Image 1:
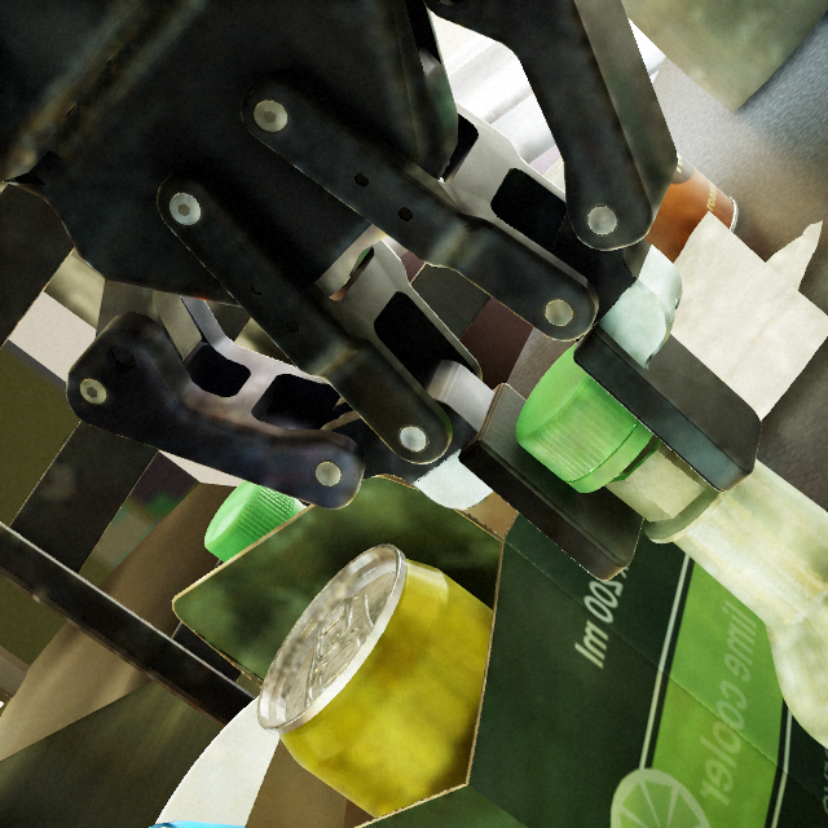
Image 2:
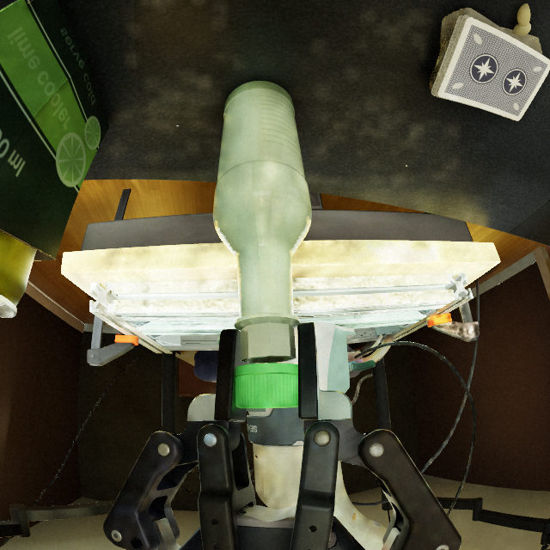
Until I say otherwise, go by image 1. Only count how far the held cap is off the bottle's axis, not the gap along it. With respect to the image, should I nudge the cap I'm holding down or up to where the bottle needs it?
up

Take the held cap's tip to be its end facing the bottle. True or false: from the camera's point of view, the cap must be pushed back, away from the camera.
True

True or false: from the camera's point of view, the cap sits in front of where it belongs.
True

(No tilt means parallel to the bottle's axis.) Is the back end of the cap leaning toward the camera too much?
No
